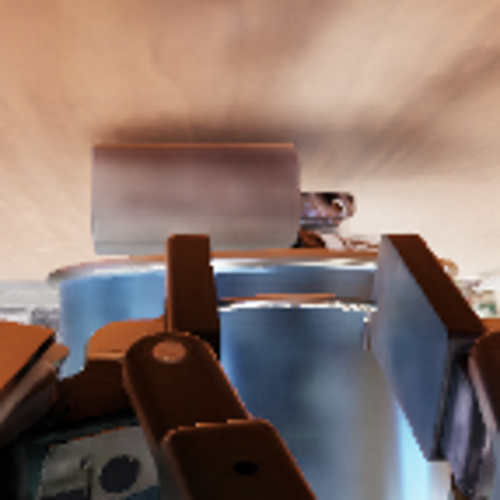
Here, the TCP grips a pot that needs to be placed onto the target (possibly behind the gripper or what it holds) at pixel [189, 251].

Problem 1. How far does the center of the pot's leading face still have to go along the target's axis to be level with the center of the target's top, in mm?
5.2 mm
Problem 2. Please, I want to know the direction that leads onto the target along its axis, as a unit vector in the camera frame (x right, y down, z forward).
[0.00, -0.99, 0.11]
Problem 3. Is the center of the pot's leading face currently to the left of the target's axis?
No
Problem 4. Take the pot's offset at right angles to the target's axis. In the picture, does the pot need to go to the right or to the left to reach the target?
It needs to go to the left.
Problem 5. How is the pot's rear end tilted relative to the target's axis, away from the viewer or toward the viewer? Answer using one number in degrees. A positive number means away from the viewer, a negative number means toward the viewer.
0
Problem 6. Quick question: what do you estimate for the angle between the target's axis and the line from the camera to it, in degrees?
84°
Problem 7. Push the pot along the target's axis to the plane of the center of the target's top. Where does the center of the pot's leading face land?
(246, 251)
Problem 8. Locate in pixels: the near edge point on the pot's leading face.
(254, 248)
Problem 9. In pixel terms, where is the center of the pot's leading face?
(246, 272)
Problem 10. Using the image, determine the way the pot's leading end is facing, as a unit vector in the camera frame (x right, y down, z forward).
[-0.01, -0.99, 0.12]
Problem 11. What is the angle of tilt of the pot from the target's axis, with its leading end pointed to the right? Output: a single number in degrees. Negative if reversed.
-1
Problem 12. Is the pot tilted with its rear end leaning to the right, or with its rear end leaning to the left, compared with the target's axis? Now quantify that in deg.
Right, 1°
